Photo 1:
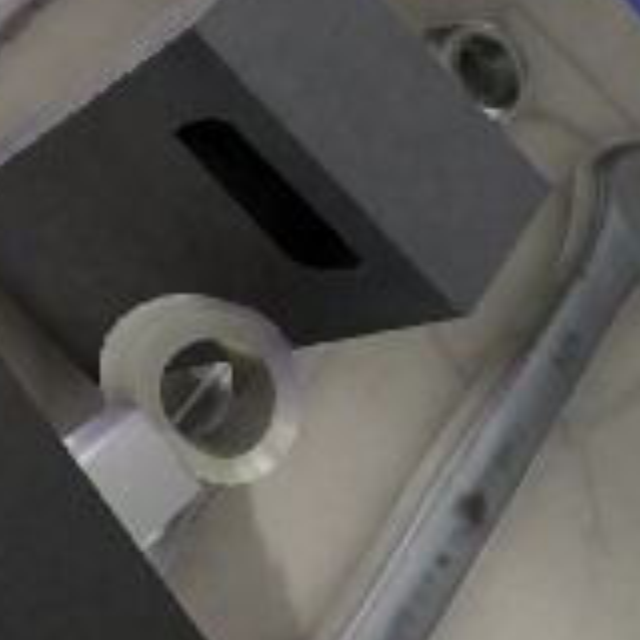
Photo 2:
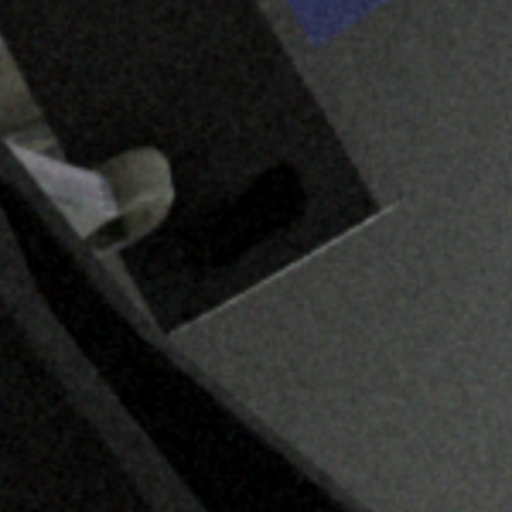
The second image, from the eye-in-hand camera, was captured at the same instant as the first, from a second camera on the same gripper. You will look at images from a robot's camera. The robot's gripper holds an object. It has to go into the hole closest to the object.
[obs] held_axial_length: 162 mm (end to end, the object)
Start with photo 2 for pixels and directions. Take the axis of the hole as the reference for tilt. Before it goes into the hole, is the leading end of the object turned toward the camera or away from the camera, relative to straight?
away
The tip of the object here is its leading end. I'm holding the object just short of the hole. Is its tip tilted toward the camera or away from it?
Away from the camera.
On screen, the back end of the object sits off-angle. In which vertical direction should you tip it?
Down
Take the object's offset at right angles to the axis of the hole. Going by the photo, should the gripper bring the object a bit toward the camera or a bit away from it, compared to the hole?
A bit toward the camera, 16 mm.
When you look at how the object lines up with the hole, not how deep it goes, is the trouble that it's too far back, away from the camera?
Yes
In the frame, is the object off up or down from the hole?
up
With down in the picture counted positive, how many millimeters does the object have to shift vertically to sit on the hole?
5 mm
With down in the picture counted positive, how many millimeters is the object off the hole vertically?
-5 mm
